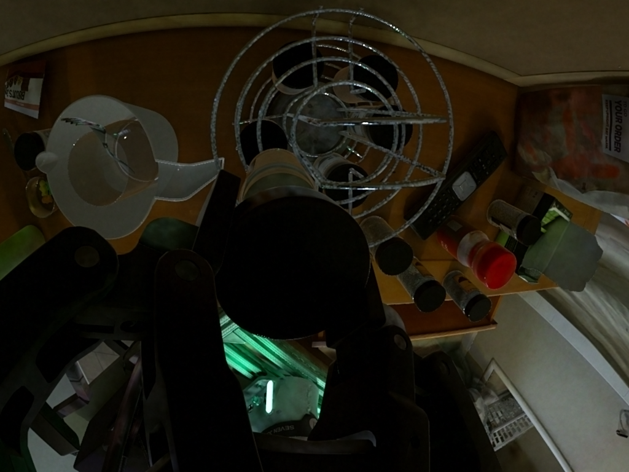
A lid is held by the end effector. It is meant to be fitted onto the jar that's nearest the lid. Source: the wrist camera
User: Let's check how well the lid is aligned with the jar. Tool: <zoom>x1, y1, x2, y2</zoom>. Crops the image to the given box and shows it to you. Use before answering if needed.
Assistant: <zoom>170, 150, 440, 420</zoom>
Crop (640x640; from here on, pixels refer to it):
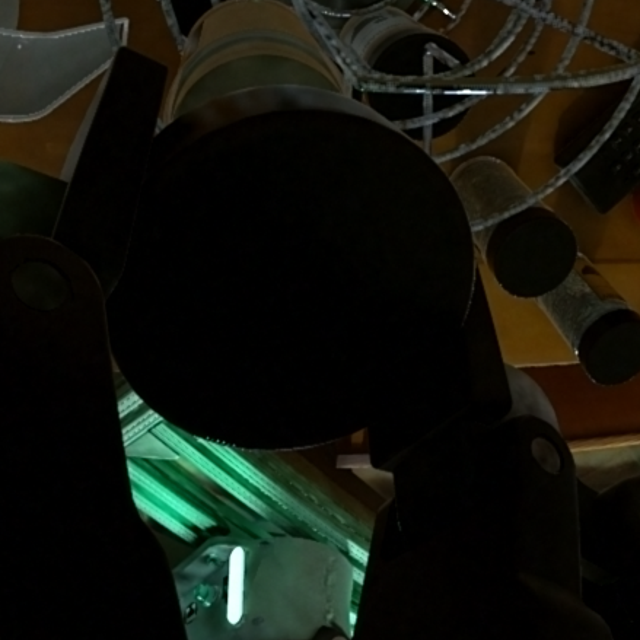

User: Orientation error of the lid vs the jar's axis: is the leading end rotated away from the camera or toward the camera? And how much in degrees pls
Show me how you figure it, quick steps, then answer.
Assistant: Leading end at (276, 255)
10 mm back along its center line: (292, 292)
If it were straight, that would be at (282, 294)
The difference has a component of 1.0 px toward the camera
At about 7.38 px/mm, that's 1.0 / 7.38 = 0.1 mm
Its rear end leans asin(0.1 / 10) = 1° that way, so its leading end points away from the camera
Final answer: away, 1°

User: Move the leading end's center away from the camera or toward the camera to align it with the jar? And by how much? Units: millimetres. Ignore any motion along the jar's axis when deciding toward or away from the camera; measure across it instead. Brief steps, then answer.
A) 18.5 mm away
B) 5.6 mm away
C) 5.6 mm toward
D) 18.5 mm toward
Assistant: Leading end at (276, 255), jar at (260, 130)
Gap along the axis ≈ 72.0 mm
Pushed straight on, it lands at (257, 106)
Its miss has a component of 23.9 px toward the camera
Scale that way ≈ 4.3 px/mm
Offset = 23.9 / 4.3 = 5.6 mm
Final answer: B

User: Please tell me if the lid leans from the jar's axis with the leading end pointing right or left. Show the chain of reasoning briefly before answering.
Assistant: Leading end at (276, 255)
10 mm back along its center line: (292, 292)
If it were straight, that would be at (282, 294)
The difference has a component of 10.7 px right
At about 8.57 px/mm, that's 10.7 / 8.57 = 1.2 mm
Its rear end leans asin(1.2 / 10) = 7° that way, so its leading end points left
Final answer: left
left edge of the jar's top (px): (178, 141)
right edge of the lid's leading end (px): (438, 223)
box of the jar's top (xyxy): [178, 49, 342, 206]
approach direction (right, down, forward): [-0.15, -0.39, 0.91]
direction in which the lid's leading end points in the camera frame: [-0.27, -0.36, 0.89]
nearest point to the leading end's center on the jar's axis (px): (282, 292)
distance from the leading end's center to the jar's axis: 5.6 mm
